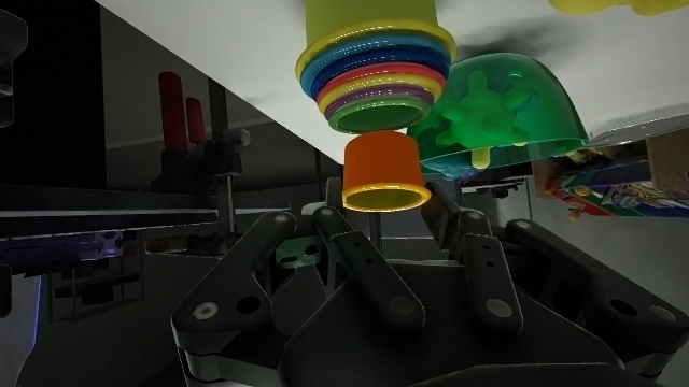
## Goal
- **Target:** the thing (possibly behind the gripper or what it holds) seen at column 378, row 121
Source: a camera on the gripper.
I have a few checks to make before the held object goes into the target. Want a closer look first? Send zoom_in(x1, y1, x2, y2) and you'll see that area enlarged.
zoom_in(280, 60, 440, 220)
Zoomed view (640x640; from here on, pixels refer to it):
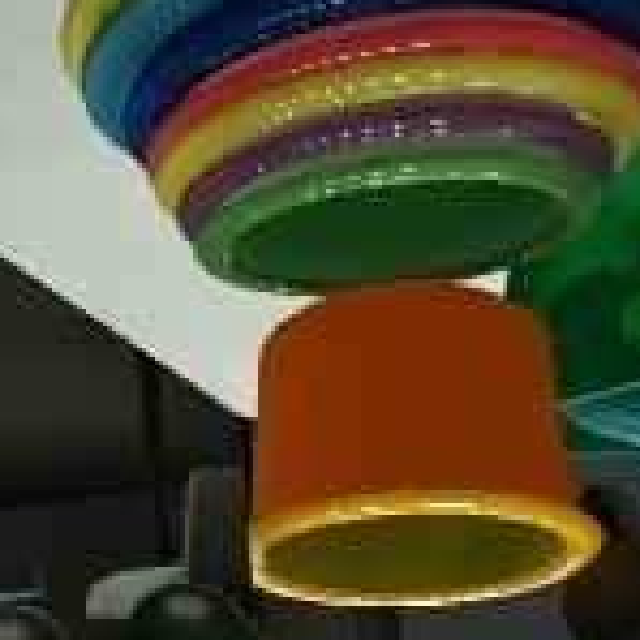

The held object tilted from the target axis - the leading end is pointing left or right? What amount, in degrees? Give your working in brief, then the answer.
Leading end at [400, 342]
30 mm back along its center line: [410, 537]
If it were straight, that would be at [421, 545]
The difference has a component of 10.0 px left
At about 7.09 px/mm, that's 10.0 / 7.09 = 1.4 mm
Its tail end leans asin(1.4 / 30) = 3° that way, so its leading end points right
Answer: right, 3°

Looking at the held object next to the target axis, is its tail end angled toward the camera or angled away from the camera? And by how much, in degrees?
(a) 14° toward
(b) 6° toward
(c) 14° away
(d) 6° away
a

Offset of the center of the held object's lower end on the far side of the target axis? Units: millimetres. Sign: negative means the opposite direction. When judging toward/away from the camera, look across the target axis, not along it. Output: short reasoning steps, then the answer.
Leading end at [400, 342], target at [395, 244]
Gap along the axis ≈ 10.8 mm
Pushed straight in, it lands at [393, 269]
Its miss has a component of 25.0 px away from the camera
Scale that way ≈ 1.99 px/mm
Offset = 25.0 / 1.99 = 12.6 mm
Answer: 12.6

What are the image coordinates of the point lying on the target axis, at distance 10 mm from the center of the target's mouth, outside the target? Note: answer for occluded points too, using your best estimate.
[402, 316]

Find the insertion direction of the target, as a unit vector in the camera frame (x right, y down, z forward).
[-0.09, -0.99, 0.07]

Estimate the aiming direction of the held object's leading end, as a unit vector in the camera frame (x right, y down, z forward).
[-0.01, -0.95, 0.30]

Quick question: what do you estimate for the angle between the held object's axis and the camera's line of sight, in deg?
64°

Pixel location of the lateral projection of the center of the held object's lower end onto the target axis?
[403, 321]
